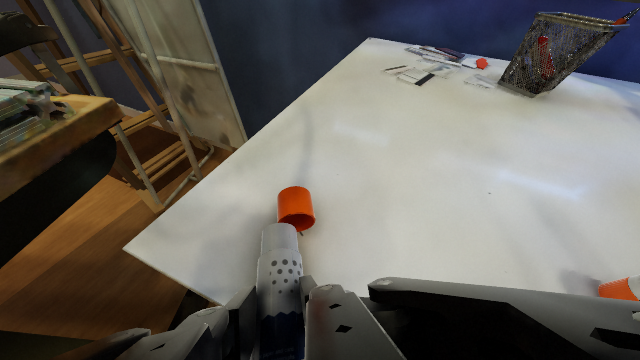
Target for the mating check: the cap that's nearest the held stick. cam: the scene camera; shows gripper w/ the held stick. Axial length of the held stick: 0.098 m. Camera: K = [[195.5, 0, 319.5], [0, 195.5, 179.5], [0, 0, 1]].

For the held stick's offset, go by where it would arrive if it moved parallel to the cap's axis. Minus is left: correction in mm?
12.5 mm

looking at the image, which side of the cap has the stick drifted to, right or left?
left

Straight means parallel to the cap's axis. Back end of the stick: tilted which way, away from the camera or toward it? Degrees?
Toward the camera, 6°

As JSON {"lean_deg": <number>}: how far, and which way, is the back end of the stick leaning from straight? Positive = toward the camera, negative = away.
{"lean_deg": 6}

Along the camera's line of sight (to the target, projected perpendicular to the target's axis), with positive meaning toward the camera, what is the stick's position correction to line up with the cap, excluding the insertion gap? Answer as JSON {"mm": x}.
{"mm": 2.4}
